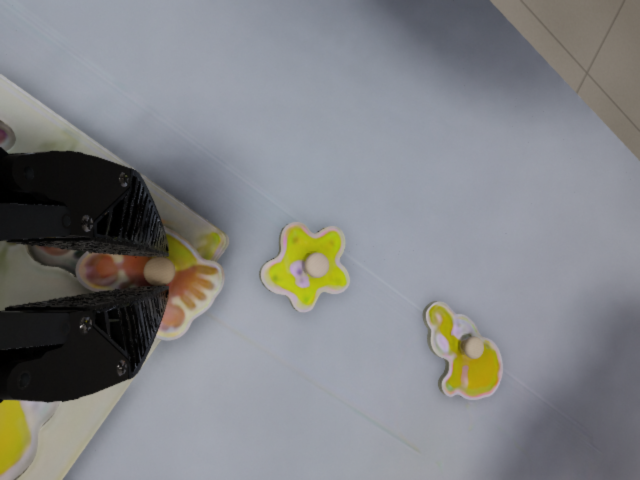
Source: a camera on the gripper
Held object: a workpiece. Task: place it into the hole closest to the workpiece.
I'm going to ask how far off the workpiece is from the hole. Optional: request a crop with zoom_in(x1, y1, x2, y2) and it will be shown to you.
zoom_in(0, 60, 380, 440)
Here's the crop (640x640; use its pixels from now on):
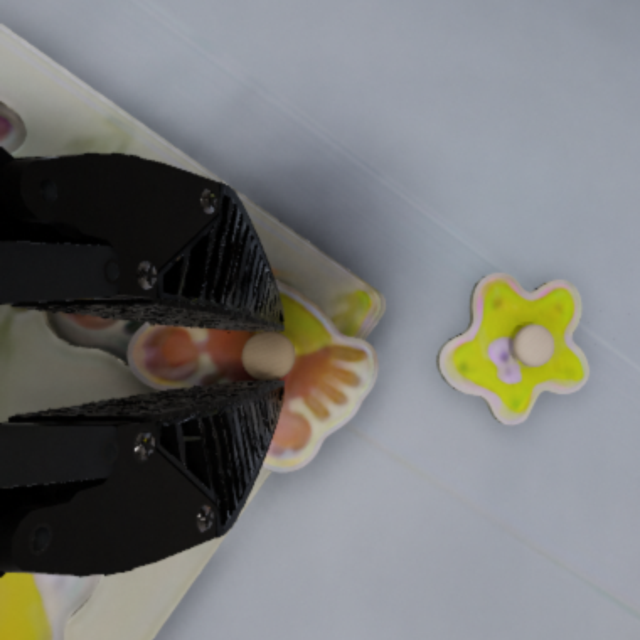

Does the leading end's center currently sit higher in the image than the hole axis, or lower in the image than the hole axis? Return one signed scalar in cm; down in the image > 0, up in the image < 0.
1.28

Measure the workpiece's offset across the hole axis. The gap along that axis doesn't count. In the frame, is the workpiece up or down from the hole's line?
It's down from the line in the frame.

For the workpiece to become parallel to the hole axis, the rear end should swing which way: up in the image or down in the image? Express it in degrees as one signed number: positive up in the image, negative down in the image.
0

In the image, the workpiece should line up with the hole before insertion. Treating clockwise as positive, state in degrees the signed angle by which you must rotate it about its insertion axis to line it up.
-2°
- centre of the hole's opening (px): (182, 312)
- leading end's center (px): (259, 359)
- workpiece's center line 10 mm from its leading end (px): (259, 360)
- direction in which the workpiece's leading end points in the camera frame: [-0.36, 0.05, 0.93]
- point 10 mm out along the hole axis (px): (179, 310)
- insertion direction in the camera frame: [-0.36, 0.05, 0.93]

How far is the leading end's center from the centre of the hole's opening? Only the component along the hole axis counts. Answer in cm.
Unclear when looking along the axis: roughly 0.00 to 2.20 cm. A side view would help.
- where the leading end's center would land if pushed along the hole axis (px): (258, 359)
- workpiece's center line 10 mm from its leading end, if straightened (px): (259, 360)
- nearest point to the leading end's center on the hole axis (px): (181, 311)
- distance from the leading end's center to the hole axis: 2.35 cm
